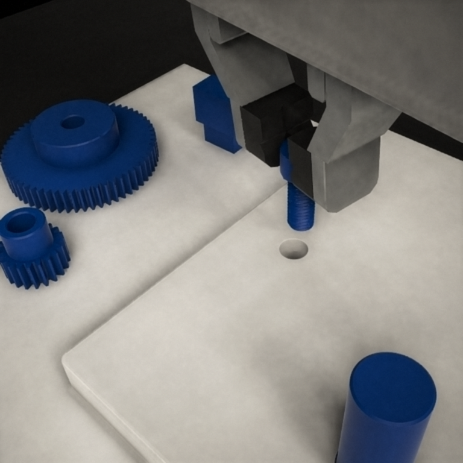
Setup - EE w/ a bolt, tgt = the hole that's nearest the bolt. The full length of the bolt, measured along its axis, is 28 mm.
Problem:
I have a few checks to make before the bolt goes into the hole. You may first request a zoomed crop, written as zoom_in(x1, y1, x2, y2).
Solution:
zoom_in(240, 180, 350, 290)
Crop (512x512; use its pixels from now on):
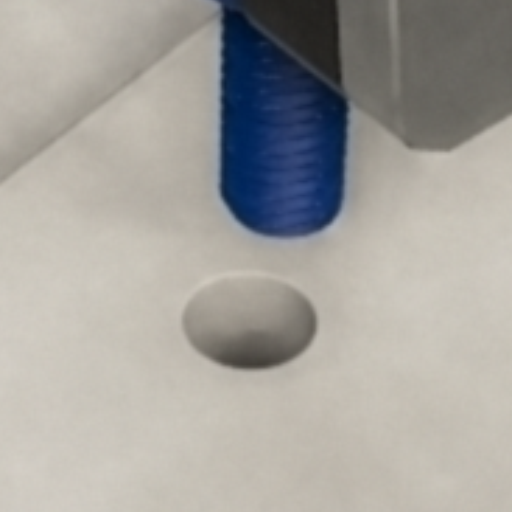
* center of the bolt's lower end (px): (281, 195)
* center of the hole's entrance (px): (249, 319)
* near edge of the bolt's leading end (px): (279, 239)
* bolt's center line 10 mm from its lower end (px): (285, 81)
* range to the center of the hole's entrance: 19.2 cm
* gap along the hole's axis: 11.3 mm
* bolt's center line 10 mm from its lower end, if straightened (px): (286, 79)
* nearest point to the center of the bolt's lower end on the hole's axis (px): (253, 197)
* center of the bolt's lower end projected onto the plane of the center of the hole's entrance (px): (276, 316)
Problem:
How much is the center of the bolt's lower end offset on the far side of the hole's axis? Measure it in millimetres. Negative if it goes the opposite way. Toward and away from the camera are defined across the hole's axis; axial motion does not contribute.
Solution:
0.3
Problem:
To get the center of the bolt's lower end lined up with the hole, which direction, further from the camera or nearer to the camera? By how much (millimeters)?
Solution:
nearer, 0.3 mm
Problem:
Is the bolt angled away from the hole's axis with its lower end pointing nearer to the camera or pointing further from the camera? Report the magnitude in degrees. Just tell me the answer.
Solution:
further, 1°
